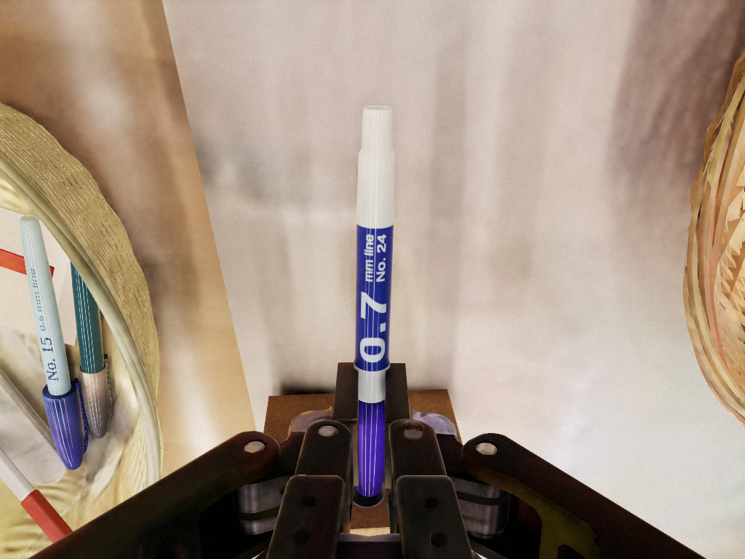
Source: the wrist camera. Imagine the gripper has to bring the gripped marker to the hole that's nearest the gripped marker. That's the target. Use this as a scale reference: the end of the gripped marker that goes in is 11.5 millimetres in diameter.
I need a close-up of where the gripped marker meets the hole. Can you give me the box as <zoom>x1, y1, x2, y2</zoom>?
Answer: <zoom>300, 370, 460, 530</zoom>
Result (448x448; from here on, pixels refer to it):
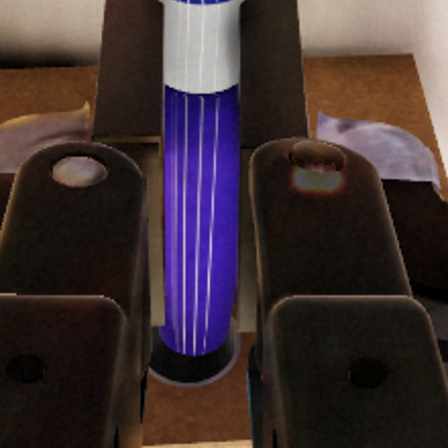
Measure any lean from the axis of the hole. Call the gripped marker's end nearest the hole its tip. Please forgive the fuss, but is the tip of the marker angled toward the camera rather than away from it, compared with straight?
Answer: Yes
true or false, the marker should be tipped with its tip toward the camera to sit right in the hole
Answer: false
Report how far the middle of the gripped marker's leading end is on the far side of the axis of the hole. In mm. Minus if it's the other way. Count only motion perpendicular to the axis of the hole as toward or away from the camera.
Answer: 1
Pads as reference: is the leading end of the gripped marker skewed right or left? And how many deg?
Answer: Left, 1°
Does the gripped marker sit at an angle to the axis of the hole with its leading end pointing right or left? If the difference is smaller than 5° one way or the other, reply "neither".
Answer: neither
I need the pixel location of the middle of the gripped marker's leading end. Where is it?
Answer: (193, 327)
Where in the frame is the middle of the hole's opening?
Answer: (187, 339)
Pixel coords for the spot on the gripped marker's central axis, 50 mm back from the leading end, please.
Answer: (200, 20)
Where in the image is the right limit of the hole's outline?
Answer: (236, 340)
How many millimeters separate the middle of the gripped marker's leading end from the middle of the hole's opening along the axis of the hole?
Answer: 1 mm
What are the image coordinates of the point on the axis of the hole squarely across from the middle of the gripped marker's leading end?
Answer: (187, 332)
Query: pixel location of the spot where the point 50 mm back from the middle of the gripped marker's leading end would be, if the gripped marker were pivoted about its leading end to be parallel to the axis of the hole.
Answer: (196, 46)
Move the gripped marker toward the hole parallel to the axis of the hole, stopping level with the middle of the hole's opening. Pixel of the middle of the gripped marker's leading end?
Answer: (193, 334)
